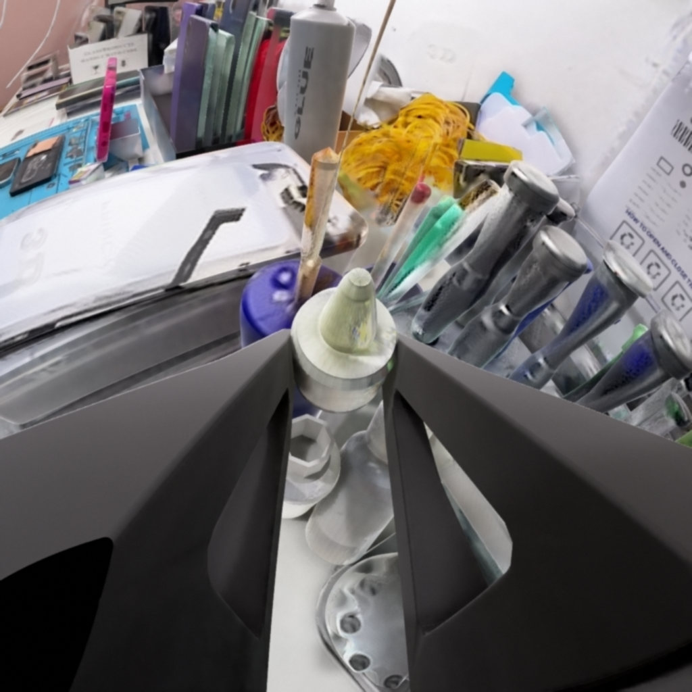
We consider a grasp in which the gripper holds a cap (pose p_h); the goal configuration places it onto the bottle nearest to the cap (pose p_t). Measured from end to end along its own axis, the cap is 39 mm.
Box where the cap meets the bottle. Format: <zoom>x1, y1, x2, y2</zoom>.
<zoom>140, 120, 530, 510</zoom>
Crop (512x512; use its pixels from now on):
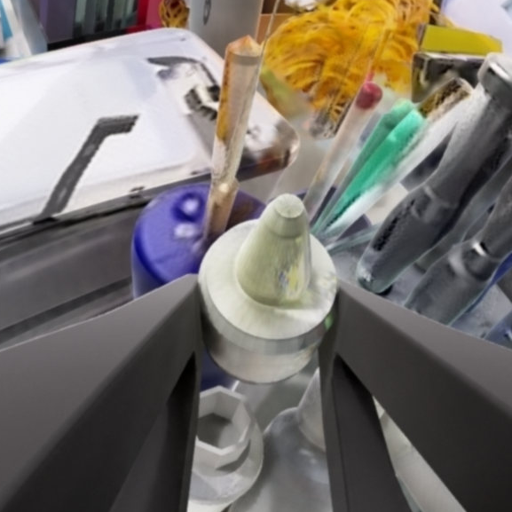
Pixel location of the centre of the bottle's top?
(220, 419)
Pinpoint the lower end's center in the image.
(258, 329)
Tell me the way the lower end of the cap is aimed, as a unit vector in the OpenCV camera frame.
[-0.09, 0.44, 0.89]
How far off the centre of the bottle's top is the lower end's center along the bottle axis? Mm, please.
33 mm
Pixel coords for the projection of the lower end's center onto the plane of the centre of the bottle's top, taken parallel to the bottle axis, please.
(233, 389)
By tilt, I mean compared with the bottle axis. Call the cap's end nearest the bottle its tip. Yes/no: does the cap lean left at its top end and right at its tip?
yes
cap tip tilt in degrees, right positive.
4
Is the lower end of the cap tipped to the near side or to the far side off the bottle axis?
far side
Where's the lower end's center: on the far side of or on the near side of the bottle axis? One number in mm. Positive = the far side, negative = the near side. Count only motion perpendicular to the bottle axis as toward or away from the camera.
9
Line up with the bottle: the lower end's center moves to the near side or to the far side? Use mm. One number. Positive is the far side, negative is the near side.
-9
